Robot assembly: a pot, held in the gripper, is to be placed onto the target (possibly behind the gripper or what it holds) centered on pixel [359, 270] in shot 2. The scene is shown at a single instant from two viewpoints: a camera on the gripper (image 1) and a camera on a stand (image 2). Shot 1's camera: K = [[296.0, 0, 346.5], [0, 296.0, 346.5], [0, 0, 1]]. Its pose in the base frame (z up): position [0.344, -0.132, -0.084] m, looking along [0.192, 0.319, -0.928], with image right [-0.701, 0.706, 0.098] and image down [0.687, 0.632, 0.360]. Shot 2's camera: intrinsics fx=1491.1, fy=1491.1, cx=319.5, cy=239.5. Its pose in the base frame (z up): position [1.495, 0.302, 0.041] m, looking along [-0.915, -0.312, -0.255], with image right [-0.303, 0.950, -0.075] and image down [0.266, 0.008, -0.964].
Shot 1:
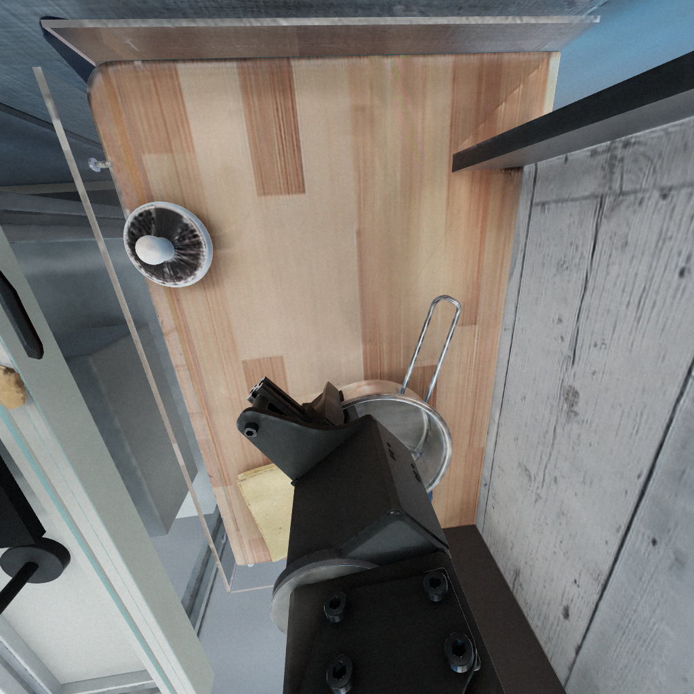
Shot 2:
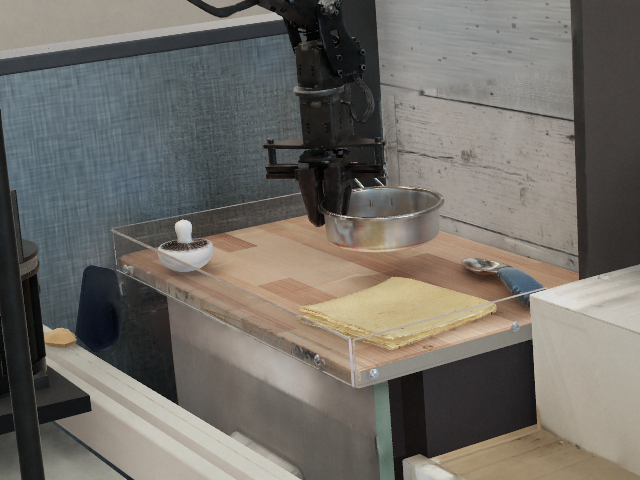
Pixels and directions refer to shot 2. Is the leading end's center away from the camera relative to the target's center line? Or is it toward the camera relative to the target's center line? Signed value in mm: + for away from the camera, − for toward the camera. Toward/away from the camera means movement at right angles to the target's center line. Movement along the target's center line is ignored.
-20.5

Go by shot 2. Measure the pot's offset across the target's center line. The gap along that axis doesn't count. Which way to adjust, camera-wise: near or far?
Far.

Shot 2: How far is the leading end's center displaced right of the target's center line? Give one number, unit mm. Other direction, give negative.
19.9

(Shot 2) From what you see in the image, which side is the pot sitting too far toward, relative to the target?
The right

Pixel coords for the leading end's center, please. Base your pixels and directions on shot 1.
x=369, y=431

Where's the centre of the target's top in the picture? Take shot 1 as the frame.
x=353, y=377

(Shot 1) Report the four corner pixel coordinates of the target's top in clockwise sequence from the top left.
x=74, y=60, x=563, y=45, x=488, y=530, x=233, y=567

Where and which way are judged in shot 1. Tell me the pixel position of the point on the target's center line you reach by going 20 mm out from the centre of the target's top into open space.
x=356, y=390

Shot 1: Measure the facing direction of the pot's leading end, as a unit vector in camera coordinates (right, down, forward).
[-0.10, -0.38, 0.92]

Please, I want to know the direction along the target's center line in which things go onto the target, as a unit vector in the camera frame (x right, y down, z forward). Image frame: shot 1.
[-0.10, -0.36, 0.93]

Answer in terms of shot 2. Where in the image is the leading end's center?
x=383, y=237

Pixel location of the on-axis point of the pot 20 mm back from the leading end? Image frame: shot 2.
x=381, y=212

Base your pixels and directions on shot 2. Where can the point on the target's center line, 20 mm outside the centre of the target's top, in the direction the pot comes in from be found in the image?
x=358, y=246

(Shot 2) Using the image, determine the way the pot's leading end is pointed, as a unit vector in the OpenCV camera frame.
[0.06, 0.96, 0.28]

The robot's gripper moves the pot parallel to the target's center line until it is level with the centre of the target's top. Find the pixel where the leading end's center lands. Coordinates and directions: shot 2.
x=385, y=276

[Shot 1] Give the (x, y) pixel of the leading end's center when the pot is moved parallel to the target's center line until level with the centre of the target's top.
x=362, y=407
